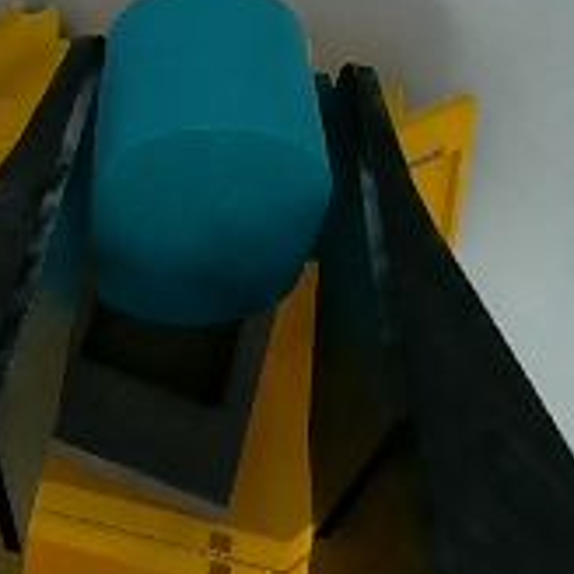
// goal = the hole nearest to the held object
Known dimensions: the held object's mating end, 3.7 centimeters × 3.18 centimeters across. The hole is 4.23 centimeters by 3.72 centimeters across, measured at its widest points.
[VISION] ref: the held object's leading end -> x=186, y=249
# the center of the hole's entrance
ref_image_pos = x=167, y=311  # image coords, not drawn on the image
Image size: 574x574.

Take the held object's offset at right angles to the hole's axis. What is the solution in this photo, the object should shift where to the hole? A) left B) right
A
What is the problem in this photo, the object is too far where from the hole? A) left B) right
B
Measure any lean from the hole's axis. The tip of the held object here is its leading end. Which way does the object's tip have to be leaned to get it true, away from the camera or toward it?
Away
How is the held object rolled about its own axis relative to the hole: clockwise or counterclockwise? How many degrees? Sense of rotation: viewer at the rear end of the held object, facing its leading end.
19° counterclockwise
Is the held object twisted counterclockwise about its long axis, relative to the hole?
Yes
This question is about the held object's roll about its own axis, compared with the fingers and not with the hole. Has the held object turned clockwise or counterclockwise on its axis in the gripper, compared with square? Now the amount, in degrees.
6° counterclockwise
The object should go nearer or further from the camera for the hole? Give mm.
Further, 10.3 mm.
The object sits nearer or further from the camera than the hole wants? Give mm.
Nearer, 10.3 mm.
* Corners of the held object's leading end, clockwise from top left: x=152, y=183, x=218, y=184, x=225, y=325, x=149, y=325
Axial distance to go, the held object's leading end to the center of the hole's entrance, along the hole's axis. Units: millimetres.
Can't tell exactly at this size: roughly 50 to 74 mm. A closer look would help.
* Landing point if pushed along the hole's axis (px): x=171, y=351
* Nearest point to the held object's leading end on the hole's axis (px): x=180, y=203
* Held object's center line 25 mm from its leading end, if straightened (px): x=195, y=192
